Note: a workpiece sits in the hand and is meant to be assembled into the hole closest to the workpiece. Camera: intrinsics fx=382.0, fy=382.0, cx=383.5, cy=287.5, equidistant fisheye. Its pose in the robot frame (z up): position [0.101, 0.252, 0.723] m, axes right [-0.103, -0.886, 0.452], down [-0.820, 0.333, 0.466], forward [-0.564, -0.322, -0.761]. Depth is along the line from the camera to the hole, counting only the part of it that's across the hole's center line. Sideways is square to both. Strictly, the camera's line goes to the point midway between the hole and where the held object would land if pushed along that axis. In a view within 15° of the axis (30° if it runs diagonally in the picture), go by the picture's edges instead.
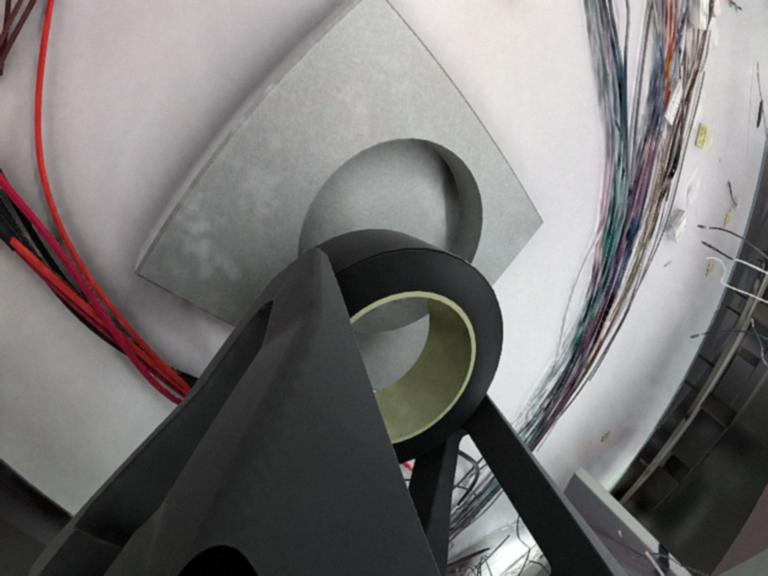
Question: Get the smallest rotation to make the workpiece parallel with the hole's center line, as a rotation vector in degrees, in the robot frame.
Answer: [2, -11, 0]
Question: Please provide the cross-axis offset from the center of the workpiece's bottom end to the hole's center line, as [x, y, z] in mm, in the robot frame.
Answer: [14.6, -19.7, 0.0]
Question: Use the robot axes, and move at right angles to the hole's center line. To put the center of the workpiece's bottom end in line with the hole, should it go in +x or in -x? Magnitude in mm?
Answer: 14.6 mm +x
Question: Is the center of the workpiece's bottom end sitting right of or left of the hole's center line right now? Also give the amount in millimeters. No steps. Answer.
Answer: 24.4 mm left
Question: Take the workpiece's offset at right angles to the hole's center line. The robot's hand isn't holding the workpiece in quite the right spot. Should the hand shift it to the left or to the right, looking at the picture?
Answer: It should shift it to the right.
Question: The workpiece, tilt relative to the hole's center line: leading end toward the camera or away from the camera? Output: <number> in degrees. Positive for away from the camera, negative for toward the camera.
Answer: 10.1
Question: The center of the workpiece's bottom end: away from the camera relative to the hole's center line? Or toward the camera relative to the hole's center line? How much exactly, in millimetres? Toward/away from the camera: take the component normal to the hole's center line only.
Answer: 2.8 mm away
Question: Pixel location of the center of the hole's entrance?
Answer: x=401, y=244
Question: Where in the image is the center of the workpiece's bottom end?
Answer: x=367, y=336
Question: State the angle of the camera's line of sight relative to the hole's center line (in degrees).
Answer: 38.0
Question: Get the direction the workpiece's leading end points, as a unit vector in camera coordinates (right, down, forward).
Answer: [-0.40, -0.32, 0.86]
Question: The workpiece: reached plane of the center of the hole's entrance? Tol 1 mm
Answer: no
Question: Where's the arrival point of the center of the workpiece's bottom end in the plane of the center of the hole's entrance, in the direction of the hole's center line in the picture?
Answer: x=346, y=308
